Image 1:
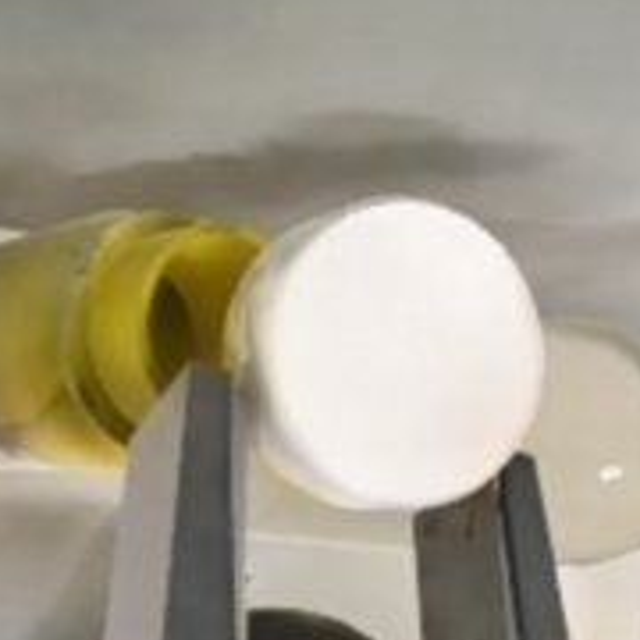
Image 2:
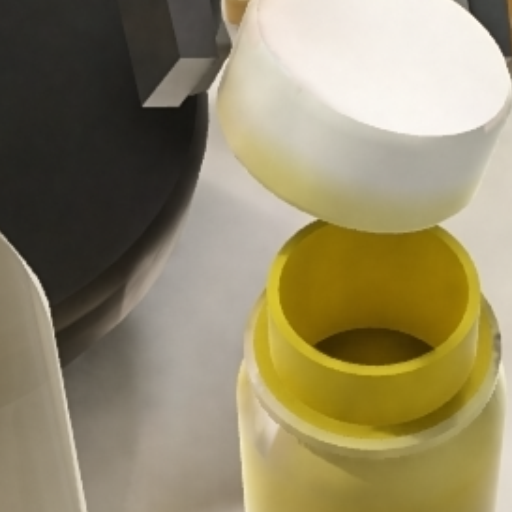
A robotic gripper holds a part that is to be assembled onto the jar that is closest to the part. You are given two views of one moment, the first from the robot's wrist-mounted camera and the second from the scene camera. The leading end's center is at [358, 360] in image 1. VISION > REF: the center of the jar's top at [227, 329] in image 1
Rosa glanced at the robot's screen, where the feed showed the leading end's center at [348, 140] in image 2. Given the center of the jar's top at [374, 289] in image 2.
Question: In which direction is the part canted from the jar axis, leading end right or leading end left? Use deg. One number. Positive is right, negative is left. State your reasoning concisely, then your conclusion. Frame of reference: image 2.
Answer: Leading end at [348, 140]
10 mm back along its center line: [374, 73]
If it were straight, that would be at [348, 79]
The difference has a component of 26.0 px right
At about 9.09 px/mm, that's 26.0 / 9.09 = 2.9 mm
Its back end leans asin(2.9 / 10) = 17° that way, so its leading end points left
=> -17
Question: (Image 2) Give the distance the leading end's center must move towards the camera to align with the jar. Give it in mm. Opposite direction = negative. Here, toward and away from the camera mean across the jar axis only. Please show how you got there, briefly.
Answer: Image 2: leading end at [348, 140], jar at [374, 289]
Image 1: leading end at [358, 360], jar at [227, 329]
Let g be the gap along the axis, d the offset away from image 2's camera, and s the offset to the right in image 2
s ≈ -3.1 mm
In image 2 it looks 16.8 mm out along the axis: 0.62 g + 0.79 d + 0.01 s = 16.8
In image 1 it looks 13.5 mm out along the axis: 0.6 g - 0.5 d - 0.62 s = 13.5
Solving: g = 22.4 mm, d = 3.7 mm
=> +3.7
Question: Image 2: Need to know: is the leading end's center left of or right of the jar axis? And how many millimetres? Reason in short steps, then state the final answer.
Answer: Leading end at [348, 140], jar at [374, 289]
Gap along the axis ≈ 22.3 mm
Pushed straight on, it lands at [348, 264]
Its miss has a component of 25.6 px left
Scale that way ≈ 8.24 px/mm
Offset = 25.6 / 8.24 = 3.1 mm
=> Left, 3.1 mm
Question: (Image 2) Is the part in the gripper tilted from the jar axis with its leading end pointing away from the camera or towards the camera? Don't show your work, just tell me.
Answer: Towards
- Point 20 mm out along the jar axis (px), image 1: [338, 316]
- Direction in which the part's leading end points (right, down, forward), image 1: [-0.33, 0.00, 0.94]
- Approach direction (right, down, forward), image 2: [-0.07, 0.55, 0.83]
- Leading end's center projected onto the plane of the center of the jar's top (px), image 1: [232, 369]
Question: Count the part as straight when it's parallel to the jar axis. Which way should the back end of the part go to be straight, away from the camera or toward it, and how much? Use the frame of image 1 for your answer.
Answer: Away from the camera, 19 degrees.
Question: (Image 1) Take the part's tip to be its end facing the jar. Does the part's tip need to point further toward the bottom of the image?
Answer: No
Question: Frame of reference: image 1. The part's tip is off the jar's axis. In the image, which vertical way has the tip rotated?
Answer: Down
